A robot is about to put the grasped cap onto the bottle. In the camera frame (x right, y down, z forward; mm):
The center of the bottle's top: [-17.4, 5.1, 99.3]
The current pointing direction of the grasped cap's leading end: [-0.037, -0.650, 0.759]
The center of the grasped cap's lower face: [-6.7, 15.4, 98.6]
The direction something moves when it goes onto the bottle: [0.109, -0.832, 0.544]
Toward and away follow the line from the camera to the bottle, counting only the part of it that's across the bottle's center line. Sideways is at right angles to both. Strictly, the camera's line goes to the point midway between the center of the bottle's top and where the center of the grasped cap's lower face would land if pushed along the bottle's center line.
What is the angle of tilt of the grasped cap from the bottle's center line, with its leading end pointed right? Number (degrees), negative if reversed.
-5
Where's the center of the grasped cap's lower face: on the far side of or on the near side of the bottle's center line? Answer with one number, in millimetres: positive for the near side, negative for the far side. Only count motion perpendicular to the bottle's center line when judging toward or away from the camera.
-2.7
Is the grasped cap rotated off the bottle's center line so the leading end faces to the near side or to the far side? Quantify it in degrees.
18° to the far side
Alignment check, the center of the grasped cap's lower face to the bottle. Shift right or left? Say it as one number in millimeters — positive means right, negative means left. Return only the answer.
-12.4
